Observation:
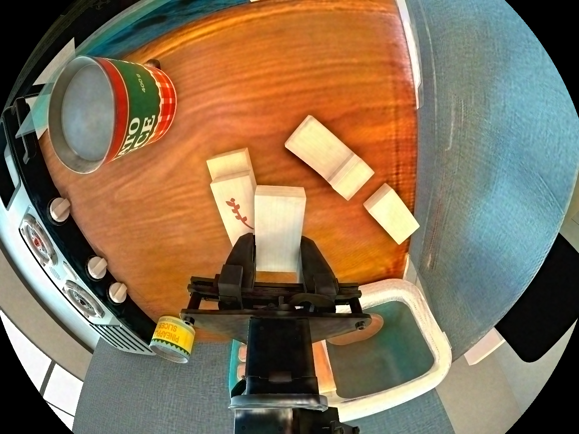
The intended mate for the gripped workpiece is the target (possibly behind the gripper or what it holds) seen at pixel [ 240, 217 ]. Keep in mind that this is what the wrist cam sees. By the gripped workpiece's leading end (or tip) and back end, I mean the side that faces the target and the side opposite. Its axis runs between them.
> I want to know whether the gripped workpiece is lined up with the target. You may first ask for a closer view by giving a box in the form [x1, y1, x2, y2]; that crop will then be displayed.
[170, 100, 400, 330]
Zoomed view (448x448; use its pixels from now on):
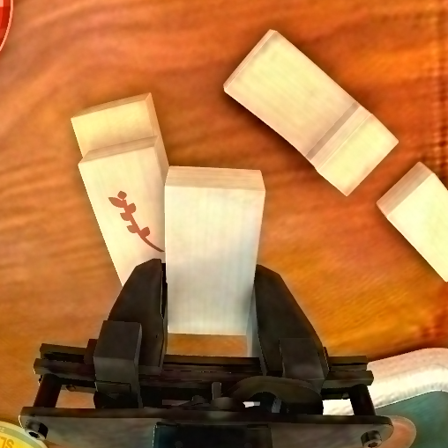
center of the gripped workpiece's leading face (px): [210, 246]
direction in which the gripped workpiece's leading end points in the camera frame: [-0.04, -0.53, 0.85]
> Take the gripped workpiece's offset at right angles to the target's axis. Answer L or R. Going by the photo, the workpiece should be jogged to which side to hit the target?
L
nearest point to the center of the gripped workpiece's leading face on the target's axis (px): [132, 244]
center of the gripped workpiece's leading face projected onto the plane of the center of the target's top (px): [210, 229]
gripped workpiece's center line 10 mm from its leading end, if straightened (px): [211, 262]
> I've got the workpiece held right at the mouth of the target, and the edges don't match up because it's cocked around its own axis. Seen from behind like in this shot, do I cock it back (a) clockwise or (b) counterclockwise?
b
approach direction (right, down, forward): [-0.06, -0.50, 0.86]
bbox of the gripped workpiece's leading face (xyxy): [169, 165, 261, 309]
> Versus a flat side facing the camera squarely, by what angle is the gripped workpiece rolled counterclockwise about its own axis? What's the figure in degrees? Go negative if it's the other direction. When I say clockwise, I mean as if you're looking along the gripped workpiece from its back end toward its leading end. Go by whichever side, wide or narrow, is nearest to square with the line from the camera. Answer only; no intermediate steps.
-2
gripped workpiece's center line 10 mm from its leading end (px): [210, 263]
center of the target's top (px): [137, 228]
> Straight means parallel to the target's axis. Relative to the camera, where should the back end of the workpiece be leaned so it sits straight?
Toward the camera
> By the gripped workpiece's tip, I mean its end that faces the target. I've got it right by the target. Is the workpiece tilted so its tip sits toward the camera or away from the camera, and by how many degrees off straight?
Tip toward the camera, 2°
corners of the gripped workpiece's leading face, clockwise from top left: [169, 165], [261, 169], [244, 309], [170, 306]
